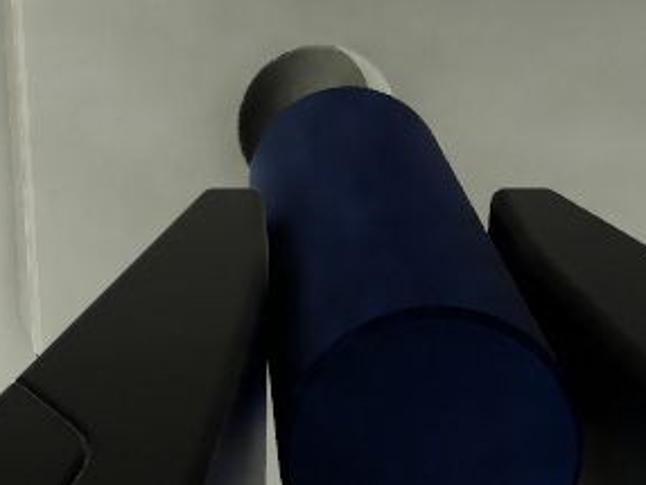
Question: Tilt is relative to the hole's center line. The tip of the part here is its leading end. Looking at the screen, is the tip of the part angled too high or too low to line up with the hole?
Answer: Too high
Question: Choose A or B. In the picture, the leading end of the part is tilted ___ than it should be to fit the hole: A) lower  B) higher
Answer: B
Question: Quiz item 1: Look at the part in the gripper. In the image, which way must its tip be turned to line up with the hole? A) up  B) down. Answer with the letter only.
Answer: B
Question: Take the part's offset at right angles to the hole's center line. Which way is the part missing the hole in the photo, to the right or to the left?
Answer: It's missing it to the left.
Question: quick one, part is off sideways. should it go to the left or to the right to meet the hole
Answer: to the right
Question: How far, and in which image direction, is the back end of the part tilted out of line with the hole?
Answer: 5° to the left
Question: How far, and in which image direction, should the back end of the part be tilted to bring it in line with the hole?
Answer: 5° to the right
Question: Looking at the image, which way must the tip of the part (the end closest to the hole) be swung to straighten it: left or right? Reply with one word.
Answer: left
